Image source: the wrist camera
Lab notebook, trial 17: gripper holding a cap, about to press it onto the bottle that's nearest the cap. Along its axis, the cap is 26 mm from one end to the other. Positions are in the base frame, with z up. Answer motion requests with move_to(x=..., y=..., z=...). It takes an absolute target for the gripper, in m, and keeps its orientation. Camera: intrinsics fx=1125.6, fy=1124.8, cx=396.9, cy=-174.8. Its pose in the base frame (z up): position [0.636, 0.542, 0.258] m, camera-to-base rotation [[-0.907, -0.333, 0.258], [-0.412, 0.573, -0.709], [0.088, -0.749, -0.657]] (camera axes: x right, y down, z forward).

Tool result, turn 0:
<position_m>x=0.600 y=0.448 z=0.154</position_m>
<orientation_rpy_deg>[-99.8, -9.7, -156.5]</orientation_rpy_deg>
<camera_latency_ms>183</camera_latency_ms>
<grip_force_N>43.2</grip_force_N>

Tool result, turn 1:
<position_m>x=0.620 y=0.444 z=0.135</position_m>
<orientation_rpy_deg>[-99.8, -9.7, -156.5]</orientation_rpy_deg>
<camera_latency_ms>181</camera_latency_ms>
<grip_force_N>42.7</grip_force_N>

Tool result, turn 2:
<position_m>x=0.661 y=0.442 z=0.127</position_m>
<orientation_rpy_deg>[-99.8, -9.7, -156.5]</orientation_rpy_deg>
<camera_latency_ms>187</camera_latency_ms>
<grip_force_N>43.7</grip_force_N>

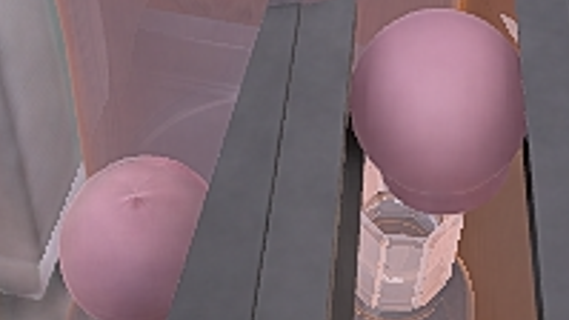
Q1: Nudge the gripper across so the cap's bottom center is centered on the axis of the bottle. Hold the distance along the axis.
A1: move_to(x=0.665, y=0.444, z=0.127)

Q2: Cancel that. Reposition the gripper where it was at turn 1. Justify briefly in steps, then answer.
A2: Now at x=0.661 y=0.442 z=0.127
Move by x=-0.041 y=0.002 z=0.008
x: 0.661 - 0.041 = 0.620
y: 0.442 + 0.002 = 0.444
z: 0.127 + 0.008 = 0.135
Answer: move_to(x=0.620, y=0.444, z=0.135)

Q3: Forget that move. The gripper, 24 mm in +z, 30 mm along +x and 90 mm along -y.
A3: move_to(x=0.691, y=0.352, z=0.151)
